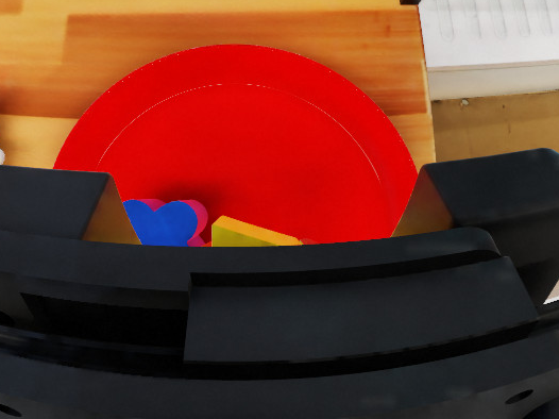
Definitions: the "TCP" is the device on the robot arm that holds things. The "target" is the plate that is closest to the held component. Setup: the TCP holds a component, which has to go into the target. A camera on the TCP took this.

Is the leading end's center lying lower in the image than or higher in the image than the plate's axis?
Lower
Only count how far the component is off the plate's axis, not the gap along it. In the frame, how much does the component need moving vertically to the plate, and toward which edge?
12.3 mm, toward the top edge
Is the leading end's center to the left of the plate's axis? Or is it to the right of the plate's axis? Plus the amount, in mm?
Right, 11.1 mm
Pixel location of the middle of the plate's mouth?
(232, 235)
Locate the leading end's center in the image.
(260, 278)
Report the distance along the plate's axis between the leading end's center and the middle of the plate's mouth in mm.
Can't tell exactly from nearly end-on: about 29 to 52 mm. A side view would help.
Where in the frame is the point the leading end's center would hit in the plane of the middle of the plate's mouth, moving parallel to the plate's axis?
(257, 261)
